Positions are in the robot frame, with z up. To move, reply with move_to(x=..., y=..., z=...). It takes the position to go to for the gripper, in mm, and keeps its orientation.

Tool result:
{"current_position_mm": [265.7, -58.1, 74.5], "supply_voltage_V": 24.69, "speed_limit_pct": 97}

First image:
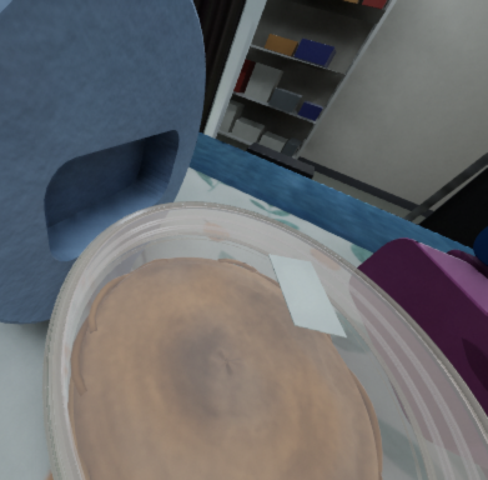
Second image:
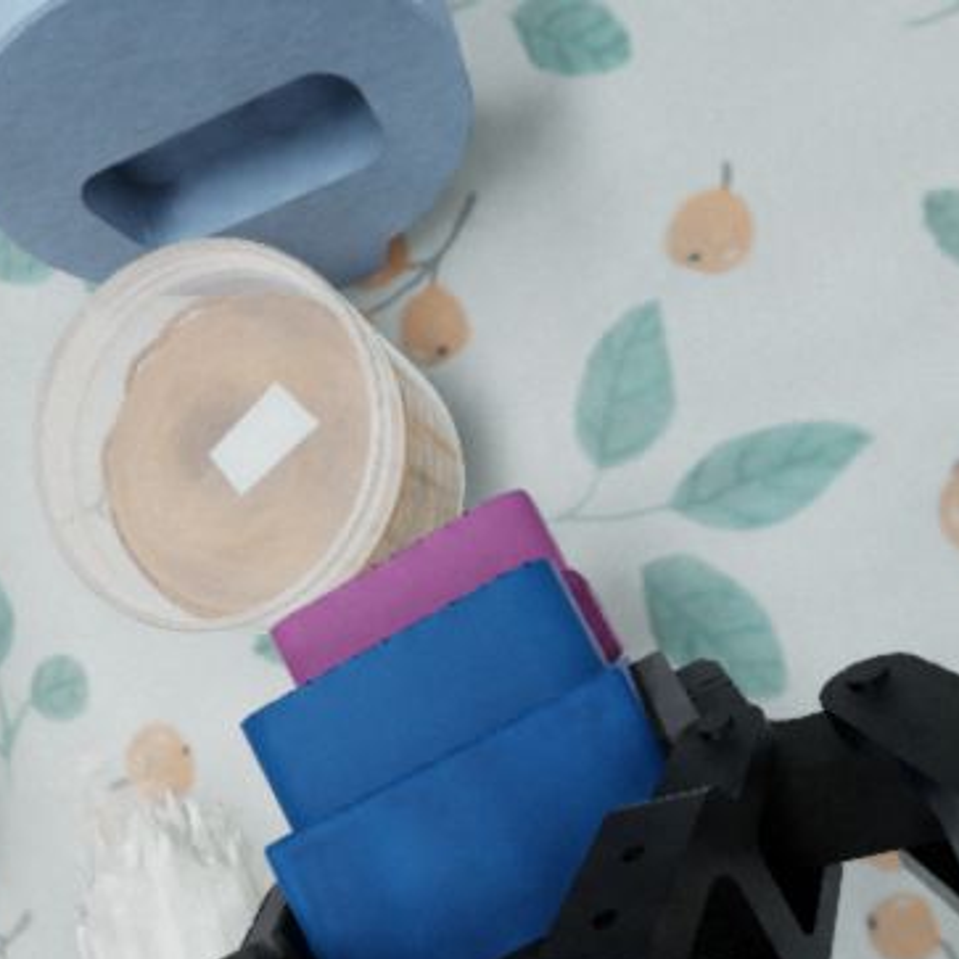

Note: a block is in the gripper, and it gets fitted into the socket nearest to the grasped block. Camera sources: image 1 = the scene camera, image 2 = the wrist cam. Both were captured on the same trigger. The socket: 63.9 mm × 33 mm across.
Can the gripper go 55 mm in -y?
move_to(x=265.7, y=-113.1, z=74.5)

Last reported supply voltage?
24.69 V
